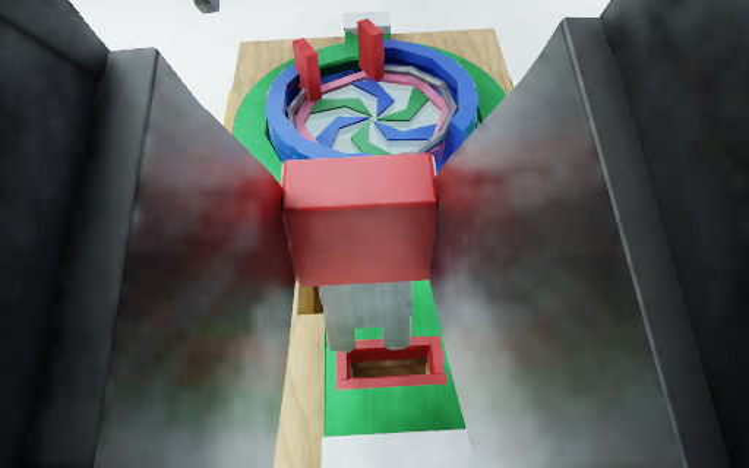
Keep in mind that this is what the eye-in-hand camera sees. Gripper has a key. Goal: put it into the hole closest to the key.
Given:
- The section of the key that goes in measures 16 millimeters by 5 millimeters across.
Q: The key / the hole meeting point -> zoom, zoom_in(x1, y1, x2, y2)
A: zoom_in(200, 80, 530, 410)
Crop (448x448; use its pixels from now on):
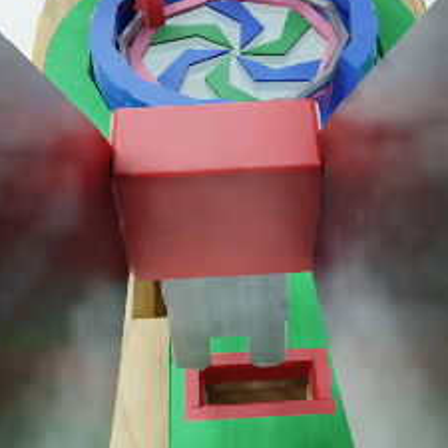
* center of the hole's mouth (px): (257,383)
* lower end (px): (230,361)
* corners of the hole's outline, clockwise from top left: (201,368), (311,362), (315,398), (202,404)
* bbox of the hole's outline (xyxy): [201, 362, 315, 404]
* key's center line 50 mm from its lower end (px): (216,147)
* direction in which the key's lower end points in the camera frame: [0.02, 0.58, 0.81]
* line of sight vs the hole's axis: 32°
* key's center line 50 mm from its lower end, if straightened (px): (212,106)
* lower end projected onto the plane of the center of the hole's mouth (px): (232,392)
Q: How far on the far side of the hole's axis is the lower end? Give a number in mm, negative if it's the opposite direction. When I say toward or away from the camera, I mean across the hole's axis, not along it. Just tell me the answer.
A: -1.5
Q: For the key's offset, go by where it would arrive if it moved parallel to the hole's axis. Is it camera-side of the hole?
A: Yes.
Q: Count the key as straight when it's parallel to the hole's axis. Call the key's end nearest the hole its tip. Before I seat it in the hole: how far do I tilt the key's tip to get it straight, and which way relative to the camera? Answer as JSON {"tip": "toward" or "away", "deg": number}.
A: {"tip": "toward", "deg": 7}
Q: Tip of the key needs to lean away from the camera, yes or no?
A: No
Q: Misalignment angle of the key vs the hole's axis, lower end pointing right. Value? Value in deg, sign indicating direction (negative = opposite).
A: 0
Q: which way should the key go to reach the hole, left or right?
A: right
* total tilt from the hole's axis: 7°
